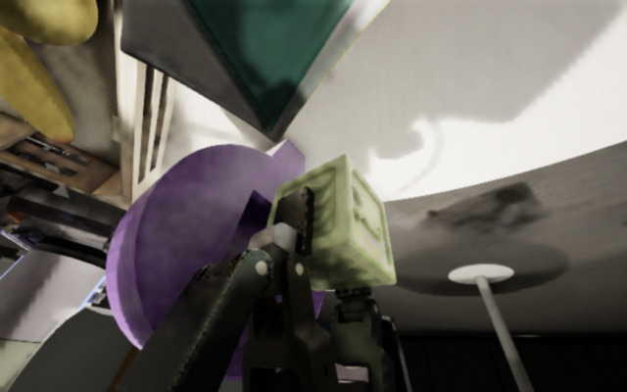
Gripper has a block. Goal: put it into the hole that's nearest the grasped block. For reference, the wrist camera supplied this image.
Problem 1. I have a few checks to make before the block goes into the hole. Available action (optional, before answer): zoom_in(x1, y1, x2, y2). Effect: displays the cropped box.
zoom_in(180, 120, 430, 370)
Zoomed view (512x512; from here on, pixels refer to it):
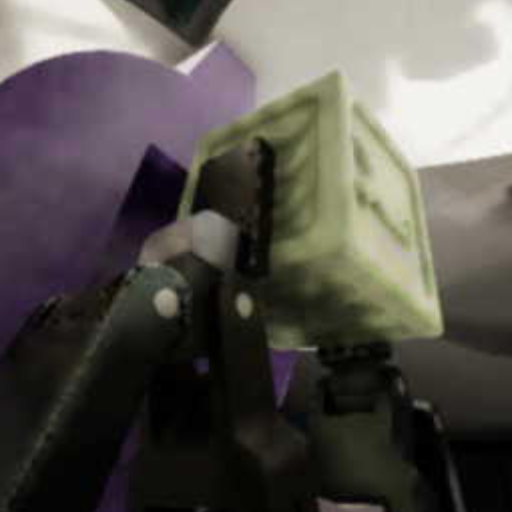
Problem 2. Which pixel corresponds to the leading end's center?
(237,242)
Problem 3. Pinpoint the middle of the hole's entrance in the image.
(184,245)
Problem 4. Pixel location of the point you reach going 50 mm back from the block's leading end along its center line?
(378,203)
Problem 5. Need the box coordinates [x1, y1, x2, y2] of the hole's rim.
[83, 141, 246, 353]
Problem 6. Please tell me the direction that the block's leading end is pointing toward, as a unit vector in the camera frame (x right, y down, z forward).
[-0.80, 0.32, 0.51]
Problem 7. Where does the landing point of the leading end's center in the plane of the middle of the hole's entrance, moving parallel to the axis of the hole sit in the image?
(196,253)
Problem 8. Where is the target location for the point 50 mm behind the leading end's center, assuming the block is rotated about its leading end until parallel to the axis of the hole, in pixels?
(378,205)
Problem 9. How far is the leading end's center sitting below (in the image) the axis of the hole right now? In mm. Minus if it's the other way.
+3.8
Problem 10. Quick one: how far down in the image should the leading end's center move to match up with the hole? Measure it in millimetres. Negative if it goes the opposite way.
-3.8
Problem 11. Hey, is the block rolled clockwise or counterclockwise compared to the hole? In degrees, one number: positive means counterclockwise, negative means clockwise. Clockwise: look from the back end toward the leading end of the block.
+2
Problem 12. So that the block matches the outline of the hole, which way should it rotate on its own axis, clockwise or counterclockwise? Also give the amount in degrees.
Clockwise, 2°
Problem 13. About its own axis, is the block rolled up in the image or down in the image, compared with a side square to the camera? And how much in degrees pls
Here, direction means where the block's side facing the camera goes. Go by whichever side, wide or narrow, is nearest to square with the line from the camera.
Up, 35°
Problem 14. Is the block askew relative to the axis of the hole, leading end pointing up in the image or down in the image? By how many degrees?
Down, 1°
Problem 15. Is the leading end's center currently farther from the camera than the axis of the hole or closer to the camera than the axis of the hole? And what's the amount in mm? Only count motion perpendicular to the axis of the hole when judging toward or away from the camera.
Farther, 4.6 mm
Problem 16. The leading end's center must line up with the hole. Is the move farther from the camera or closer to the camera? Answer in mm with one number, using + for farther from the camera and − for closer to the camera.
-4.6
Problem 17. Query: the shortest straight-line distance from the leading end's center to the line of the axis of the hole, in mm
6.0 mm
